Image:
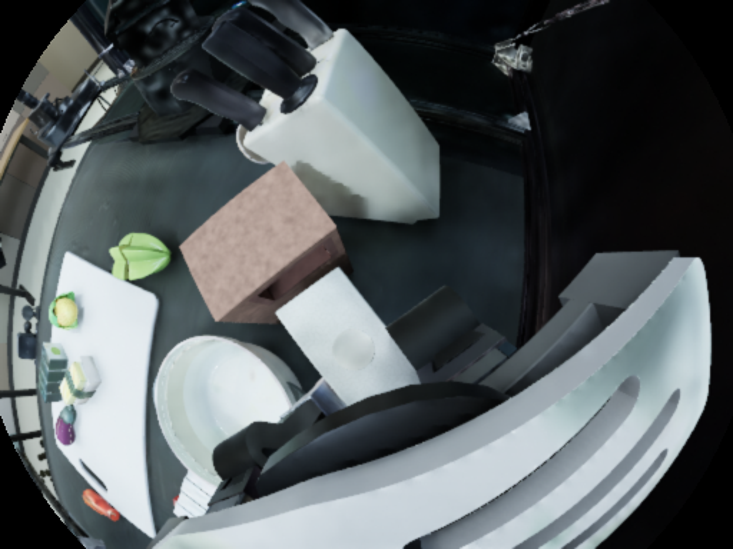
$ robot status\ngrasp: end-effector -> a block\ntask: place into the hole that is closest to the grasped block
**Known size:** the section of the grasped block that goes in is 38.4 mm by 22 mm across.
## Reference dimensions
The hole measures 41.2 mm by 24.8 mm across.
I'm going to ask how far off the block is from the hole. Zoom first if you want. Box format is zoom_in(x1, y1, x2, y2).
zoom_in(210, 210, 450, 450)
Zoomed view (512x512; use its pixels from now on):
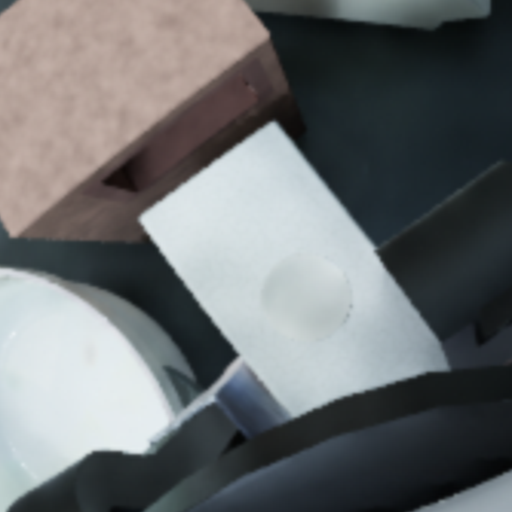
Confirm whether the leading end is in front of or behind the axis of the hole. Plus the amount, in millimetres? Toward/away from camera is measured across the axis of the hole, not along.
Unclear from this view: probably between 2.0 mm in front and 9.0 mm behind. I'd look again from closer, or from another side.
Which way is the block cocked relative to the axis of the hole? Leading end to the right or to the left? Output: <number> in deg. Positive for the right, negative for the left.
-1
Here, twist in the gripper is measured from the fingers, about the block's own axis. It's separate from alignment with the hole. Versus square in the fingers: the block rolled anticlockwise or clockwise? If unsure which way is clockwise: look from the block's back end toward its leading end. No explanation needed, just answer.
Clockwise
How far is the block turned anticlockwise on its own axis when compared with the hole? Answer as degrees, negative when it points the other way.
-10
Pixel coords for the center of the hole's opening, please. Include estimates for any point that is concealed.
[184, 138]
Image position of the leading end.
[210, 176]
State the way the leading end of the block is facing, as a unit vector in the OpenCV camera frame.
[-0.62, -0.77, 0.14]
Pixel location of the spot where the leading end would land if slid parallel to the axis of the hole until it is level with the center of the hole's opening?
[185, 141]
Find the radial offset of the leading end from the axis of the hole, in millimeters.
2.3
